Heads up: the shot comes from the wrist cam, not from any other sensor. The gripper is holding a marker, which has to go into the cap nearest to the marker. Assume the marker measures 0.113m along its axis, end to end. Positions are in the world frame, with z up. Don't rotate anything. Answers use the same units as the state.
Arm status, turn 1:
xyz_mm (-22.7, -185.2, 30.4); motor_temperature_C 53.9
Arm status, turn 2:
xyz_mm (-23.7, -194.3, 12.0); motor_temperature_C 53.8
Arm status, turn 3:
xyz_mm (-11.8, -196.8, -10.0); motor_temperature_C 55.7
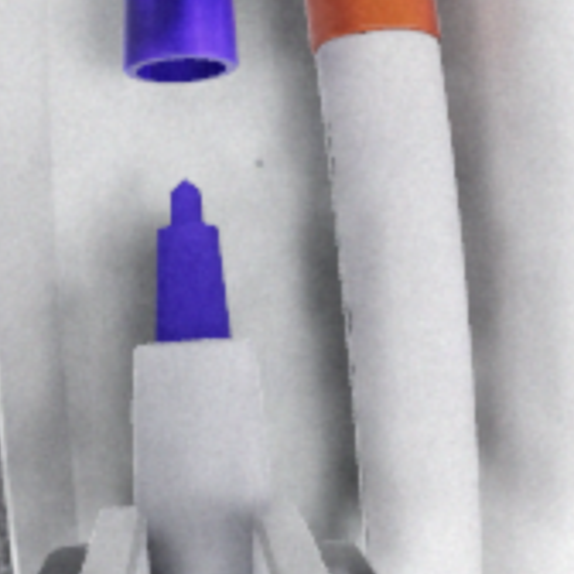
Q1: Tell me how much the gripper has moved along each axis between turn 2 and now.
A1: (11.9, -2.5, -22.0)
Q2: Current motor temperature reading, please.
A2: 55.7 C
